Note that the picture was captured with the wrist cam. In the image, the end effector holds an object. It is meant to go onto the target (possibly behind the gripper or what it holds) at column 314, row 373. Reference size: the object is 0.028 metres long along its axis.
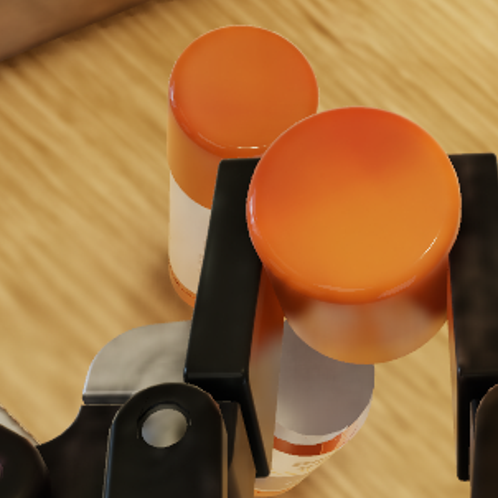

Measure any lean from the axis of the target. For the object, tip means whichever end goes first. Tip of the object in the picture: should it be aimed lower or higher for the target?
higher
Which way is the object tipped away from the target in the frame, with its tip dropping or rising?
dropping
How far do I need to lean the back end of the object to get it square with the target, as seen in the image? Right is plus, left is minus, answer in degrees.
14°
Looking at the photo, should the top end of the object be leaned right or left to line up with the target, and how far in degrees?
Right, 14°
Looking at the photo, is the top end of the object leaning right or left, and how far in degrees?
Left, 14°
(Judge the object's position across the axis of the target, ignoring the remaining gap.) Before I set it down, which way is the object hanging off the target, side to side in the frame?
Right
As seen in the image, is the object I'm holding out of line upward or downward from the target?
upward
